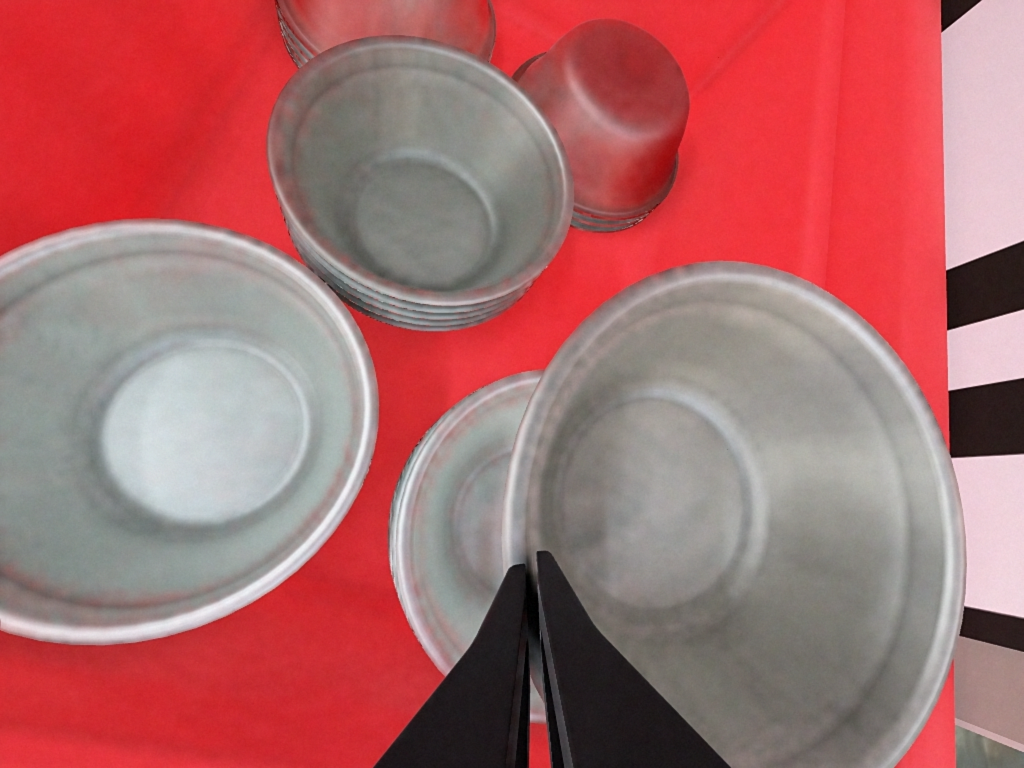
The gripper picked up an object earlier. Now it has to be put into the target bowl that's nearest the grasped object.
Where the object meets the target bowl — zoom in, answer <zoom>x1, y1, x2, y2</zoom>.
<zoom>320, 178, 910, 768</zoom>
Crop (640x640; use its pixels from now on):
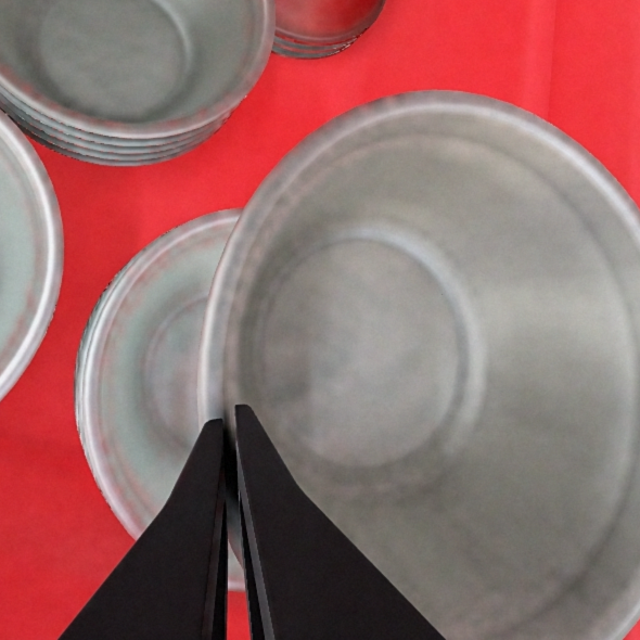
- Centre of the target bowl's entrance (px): (270, 383)
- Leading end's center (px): (363, 350)
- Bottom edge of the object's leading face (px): (353, 482)
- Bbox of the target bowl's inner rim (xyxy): [100, 220, 411, 572]
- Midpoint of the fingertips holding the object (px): (229, 432)
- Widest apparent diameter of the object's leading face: 255 px
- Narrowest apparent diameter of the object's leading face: 219 px
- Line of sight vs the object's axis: 33°
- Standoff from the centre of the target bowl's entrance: 36.2 mm
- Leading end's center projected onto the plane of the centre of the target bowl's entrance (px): (313, 347)
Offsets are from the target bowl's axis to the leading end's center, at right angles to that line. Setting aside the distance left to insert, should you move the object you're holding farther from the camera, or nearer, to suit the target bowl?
Nearer
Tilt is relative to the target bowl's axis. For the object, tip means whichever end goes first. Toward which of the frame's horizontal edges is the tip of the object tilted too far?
Toward the top edge
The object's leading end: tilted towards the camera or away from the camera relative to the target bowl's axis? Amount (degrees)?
Away, 1°
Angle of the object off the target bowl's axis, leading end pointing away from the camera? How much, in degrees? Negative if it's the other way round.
1
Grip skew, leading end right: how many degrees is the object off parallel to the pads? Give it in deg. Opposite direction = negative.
-17
